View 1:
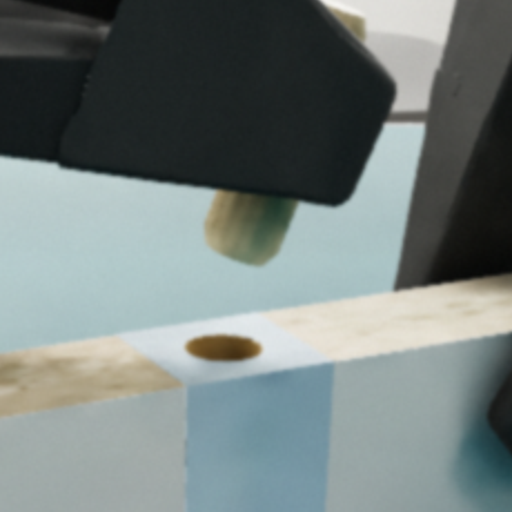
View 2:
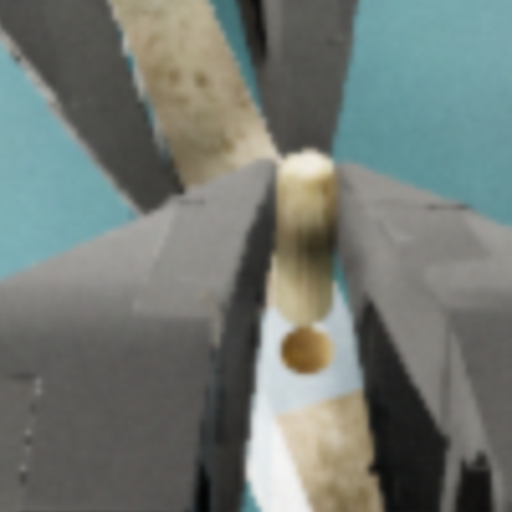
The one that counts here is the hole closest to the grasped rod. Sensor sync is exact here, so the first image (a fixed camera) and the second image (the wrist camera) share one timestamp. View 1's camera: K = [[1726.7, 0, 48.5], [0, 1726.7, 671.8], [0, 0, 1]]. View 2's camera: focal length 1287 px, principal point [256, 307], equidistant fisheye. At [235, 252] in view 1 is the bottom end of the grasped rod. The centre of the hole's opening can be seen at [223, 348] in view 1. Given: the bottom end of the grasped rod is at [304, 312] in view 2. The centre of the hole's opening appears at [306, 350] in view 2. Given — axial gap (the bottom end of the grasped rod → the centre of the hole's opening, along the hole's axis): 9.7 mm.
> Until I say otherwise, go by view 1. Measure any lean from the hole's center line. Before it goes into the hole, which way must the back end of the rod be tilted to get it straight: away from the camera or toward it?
The back end must be tilted 2.6° toward the camera.
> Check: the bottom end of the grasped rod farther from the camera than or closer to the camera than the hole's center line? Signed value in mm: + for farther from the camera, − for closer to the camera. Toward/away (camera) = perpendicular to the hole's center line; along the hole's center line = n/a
1
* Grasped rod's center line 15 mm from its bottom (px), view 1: [293, 106]
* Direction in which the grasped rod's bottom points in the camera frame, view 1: [-0.32, 0.82, 0.47]
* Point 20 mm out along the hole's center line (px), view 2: [309, 277]
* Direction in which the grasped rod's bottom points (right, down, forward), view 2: [0.00, 0.76, 0.65]
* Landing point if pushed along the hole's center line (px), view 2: [303, 346]
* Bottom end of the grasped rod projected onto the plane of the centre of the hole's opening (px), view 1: [229, 346]
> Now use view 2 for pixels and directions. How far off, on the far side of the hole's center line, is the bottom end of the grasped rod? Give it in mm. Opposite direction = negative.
1
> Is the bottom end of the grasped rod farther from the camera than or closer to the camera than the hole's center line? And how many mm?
1 mm farther
